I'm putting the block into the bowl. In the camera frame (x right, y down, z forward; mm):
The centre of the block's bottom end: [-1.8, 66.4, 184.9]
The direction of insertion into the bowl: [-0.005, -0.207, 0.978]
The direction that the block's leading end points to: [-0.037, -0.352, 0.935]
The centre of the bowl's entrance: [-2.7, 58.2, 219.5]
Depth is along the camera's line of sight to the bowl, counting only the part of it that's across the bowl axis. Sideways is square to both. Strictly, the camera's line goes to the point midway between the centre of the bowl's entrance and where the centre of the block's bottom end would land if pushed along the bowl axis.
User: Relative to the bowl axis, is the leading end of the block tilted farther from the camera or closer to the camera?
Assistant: Closer
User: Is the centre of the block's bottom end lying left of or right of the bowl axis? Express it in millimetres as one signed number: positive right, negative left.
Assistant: 1
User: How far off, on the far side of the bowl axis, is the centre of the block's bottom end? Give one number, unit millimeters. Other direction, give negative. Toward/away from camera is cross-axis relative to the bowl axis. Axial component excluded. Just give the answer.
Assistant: 1
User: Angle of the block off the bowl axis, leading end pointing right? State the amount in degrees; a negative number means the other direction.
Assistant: -2
